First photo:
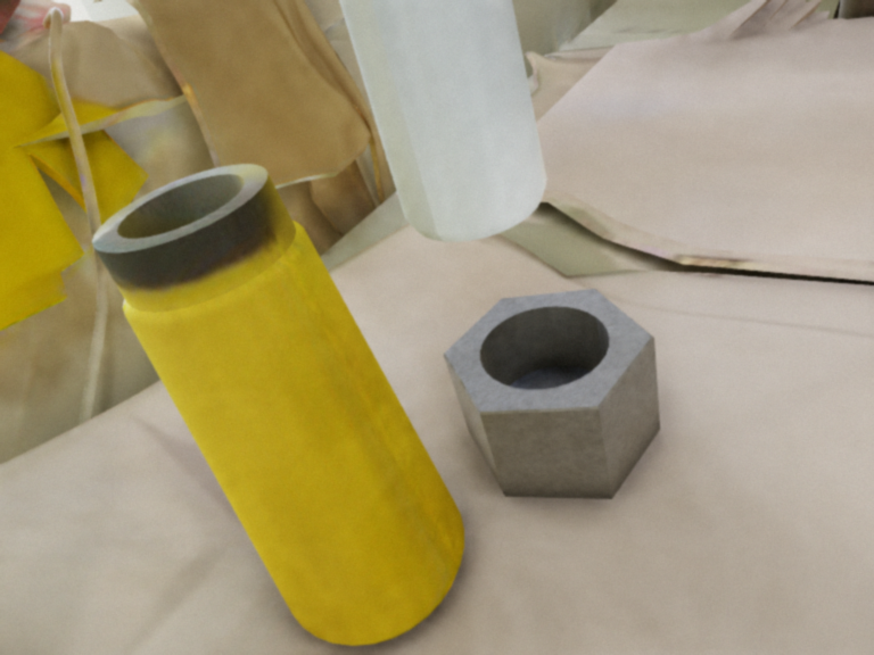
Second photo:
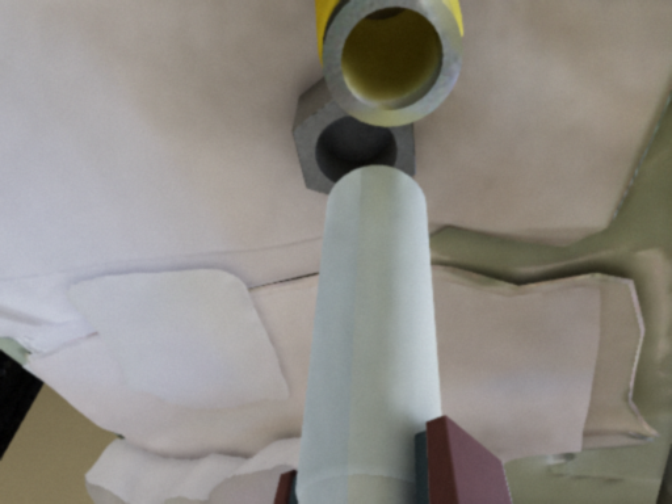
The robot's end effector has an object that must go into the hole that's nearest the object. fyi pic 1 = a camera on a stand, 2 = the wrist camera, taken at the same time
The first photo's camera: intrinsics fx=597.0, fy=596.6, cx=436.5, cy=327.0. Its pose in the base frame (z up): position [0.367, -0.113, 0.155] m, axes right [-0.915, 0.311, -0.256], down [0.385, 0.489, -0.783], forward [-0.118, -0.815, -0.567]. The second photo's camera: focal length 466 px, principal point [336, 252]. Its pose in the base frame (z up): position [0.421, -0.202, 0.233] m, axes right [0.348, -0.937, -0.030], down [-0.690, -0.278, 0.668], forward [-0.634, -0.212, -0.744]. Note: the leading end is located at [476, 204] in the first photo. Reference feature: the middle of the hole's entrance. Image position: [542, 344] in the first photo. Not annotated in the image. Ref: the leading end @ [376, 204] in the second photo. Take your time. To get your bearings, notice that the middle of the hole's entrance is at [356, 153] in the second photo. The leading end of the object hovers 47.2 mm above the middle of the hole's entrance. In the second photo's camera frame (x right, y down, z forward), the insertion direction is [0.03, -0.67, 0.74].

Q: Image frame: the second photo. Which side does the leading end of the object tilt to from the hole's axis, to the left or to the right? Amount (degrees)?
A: right, 2 degrees
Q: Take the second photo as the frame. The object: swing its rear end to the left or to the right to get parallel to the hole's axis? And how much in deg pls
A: right, 2 degrees
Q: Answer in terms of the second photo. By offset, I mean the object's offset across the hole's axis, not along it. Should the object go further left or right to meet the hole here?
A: left
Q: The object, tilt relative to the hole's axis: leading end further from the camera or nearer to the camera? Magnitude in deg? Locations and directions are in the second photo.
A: further, 3 degrees
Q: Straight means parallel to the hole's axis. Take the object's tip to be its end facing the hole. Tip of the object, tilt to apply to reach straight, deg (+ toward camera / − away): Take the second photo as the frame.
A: 3°
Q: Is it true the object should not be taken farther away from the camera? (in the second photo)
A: No
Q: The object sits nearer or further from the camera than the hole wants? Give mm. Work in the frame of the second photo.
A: Nearer, 5.5 mm.
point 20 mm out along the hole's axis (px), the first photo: [531, 288]
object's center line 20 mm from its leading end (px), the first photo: [457, 129]
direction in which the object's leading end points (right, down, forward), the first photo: [0.26, 0.74, 0.62]
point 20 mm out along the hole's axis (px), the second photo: [356, 177]
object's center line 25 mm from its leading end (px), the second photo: [375, 246]
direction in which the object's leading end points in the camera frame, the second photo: [0.08, -0.63, 0.77]
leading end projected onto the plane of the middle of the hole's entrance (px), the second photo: [372, 142]
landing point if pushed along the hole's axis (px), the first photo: [511, 347]
